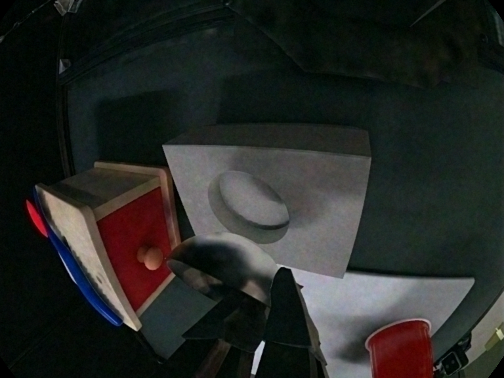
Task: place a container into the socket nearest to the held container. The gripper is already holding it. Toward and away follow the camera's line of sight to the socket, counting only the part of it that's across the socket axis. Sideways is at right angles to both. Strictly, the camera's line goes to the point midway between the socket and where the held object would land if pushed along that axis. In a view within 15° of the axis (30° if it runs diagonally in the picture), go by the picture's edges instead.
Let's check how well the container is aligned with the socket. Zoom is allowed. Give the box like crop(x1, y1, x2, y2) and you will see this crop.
crop(160, 100, 380, 320)
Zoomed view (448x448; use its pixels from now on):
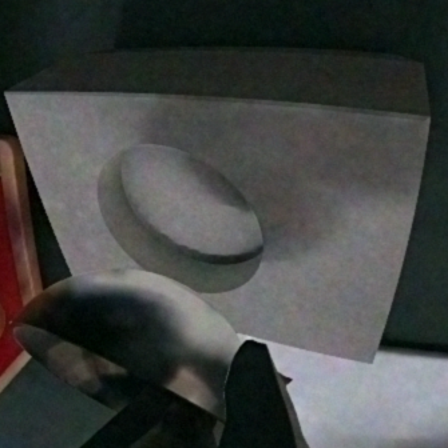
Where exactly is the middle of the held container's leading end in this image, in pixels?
x=169, y=305
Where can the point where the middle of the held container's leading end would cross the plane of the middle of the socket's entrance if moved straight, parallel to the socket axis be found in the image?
x=222, y=223
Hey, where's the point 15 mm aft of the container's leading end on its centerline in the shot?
x=138, y=365
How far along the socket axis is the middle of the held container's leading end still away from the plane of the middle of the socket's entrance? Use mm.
29 mm
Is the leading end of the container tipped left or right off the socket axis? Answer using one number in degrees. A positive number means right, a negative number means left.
-6.4
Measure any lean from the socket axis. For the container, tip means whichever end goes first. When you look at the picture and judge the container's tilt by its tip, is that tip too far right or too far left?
The tip is too far left.
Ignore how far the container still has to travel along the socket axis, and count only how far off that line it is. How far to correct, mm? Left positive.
10 mm
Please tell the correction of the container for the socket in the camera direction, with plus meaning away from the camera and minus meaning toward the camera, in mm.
+12 mm
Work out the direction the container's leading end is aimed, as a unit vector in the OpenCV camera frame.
[0.39, -0.67, 0.63]
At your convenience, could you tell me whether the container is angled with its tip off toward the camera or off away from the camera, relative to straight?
Toward
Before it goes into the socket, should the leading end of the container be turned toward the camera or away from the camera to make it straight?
away
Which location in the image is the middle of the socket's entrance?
x=173, y=226
